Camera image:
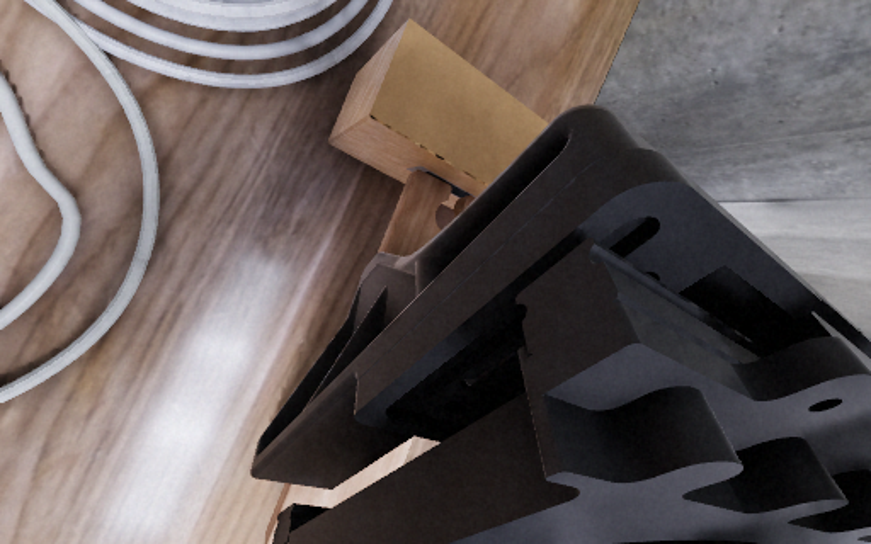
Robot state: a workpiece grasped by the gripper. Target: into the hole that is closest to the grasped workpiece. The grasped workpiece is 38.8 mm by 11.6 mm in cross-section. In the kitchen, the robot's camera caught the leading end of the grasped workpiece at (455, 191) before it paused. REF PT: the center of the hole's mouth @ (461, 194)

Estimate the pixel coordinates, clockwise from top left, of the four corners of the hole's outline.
(416, 173), (429, 171), (503, 213), (488, 213)

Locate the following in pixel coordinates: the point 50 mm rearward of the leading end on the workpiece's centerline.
(410, 306)

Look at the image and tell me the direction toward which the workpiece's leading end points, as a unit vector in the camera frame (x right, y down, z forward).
[0.36, -0.93, 0.07]

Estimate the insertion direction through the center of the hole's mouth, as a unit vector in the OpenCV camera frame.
[0.38, -0.93, 0.04]

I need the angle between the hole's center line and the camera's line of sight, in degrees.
76°

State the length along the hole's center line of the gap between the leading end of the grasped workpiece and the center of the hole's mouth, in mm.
2.1 mm

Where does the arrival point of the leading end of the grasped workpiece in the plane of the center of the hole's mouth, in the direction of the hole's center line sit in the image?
(457, 187)

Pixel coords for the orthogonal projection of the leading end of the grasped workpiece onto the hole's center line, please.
(459, 198)

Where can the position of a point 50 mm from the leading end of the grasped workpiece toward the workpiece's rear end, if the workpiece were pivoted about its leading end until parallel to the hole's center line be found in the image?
(409, 306)

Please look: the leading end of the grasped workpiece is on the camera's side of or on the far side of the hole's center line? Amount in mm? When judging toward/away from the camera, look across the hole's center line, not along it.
Unclear from this view: somewhere between 14.0 mm to the camera's side and 1.0 mm to the camera's side. A closer look or another angle would help.

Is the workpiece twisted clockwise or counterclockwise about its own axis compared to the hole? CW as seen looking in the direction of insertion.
Counterclockwise

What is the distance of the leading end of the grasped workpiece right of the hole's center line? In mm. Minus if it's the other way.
-2.5

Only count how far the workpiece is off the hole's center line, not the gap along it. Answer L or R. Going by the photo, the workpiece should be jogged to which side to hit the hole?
R
